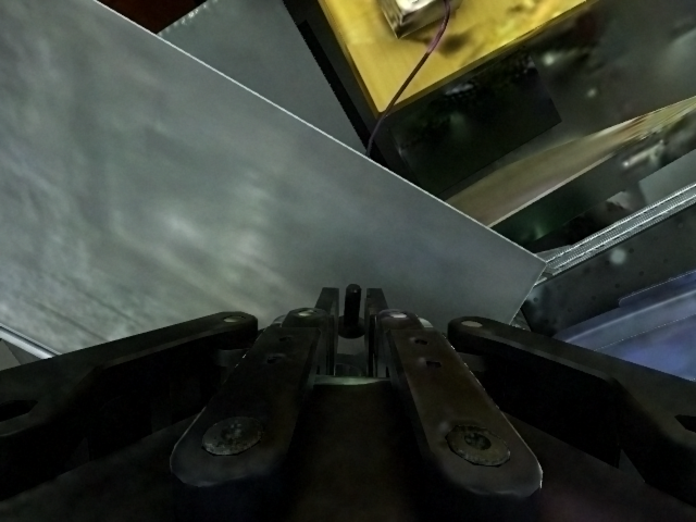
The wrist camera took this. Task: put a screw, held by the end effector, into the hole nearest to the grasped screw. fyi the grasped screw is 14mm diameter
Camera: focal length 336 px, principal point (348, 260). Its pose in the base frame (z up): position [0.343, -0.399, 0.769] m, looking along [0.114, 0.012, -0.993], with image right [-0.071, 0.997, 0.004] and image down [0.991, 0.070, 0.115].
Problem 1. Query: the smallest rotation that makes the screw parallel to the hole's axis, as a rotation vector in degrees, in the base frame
[0, -18, 0]
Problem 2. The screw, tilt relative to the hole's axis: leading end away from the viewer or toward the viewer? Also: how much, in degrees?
Away, 18 degrees
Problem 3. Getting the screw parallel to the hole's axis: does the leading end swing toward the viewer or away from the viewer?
Toward
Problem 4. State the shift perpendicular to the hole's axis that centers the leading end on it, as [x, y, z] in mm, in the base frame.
[0.0, -2.3, 0.1]
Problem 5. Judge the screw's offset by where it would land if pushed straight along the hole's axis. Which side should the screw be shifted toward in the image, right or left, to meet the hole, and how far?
Left, 2.3 mm
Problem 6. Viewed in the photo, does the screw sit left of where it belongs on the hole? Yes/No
No
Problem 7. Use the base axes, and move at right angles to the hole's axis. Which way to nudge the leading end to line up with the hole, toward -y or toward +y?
-y
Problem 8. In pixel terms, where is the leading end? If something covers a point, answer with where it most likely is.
(349, 333)
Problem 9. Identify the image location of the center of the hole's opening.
(341, 372)
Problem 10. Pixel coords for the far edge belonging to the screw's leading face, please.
(350, 325)
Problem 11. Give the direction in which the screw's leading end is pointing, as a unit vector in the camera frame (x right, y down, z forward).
[-0.06, 0.91, 0.41]
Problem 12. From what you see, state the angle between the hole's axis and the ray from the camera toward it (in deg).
65 degrees
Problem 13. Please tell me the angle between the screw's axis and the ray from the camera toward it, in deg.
53 degrees
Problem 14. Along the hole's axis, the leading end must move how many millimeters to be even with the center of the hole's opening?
16.9 mm
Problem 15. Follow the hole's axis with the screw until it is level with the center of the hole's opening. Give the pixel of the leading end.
(346, 373)
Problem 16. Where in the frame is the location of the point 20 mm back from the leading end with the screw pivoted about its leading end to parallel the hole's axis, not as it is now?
(353, 285)
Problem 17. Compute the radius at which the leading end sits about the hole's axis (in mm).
2.3 mm
